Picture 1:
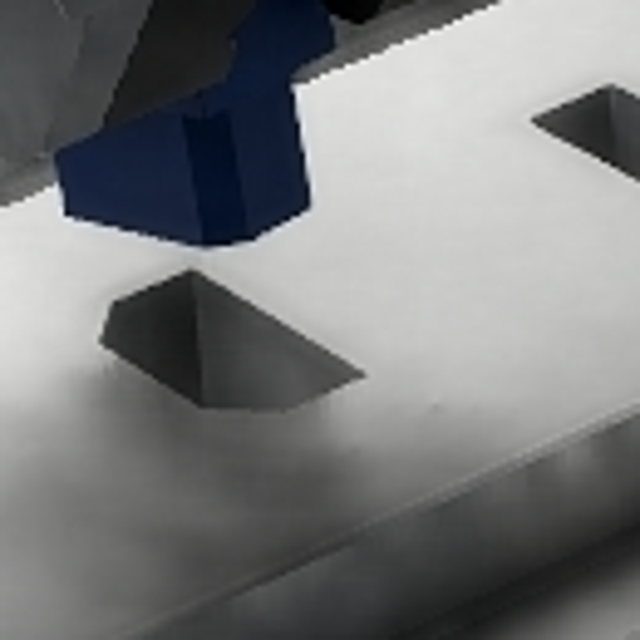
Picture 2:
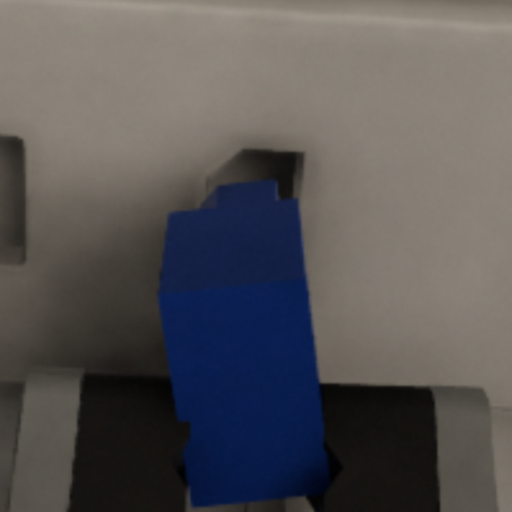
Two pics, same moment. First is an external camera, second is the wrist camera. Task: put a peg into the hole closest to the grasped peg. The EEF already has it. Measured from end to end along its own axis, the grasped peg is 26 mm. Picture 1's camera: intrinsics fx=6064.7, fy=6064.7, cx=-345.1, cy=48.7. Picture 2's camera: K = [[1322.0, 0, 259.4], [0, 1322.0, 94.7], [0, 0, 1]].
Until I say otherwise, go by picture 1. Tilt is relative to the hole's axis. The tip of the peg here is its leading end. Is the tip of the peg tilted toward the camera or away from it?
toward
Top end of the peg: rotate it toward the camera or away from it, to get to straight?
Toward
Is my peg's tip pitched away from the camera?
No.
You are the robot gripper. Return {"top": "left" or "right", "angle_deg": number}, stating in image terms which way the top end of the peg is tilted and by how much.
{"top": "left", "angle_deg": 4.1}
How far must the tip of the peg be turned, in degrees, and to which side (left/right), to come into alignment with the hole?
4.1 degrees, left
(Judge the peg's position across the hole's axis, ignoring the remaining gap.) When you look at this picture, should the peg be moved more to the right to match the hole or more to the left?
right
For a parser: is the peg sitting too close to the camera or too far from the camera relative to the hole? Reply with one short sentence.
It is too far from the camera.
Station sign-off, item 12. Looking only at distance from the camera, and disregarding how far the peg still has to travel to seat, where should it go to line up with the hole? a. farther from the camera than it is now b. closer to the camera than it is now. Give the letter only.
b
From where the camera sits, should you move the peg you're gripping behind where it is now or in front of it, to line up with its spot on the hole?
In front
